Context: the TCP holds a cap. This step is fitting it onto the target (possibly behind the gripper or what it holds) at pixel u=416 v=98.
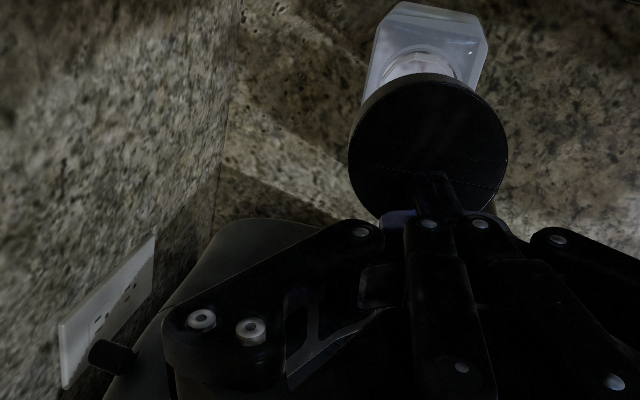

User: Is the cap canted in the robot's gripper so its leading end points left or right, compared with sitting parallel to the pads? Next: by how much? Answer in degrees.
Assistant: 2.4° right

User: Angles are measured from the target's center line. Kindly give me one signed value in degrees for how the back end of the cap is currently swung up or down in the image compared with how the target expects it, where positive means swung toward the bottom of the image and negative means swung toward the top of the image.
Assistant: -4.5°

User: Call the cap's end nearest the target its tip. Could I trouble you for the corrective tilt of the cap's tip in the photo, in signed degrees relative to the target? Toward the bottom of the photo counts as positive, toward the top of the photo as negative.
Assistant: -4.5°

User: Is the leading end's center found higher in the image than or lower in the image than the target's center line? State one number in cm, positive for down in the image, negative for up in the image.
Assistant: -1.59

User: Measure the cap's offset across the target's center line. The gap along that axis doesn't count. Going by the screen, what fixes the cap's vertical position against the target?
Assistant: Bring it lower
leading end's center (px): (420, 145)
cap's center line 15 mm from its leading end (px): (424, 157)
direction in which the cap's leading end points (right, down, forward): [0.08, -0.40, 0.91]
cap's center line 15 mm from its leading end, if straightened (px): (417, 160)
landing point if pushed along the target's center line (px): (432, 73)
